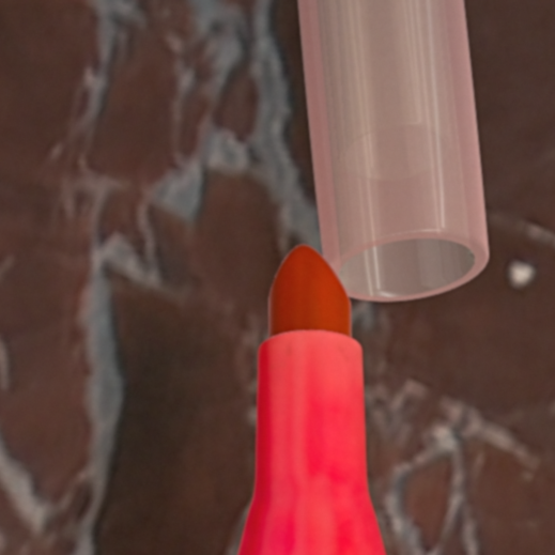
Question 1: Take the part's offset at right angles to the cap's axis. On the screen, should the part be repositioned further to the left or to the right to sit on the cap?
It should be repositioned further to the right.
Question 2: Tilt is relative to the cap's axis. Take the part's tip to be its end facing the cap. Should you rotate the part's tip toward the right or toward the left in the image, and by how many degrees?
Toward the left, 5°
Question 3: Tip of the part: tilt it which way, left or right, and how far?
5° to the left
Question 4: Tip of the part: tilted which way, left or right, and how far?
5° to the right
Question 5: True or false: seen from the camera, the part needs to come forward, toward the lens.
False
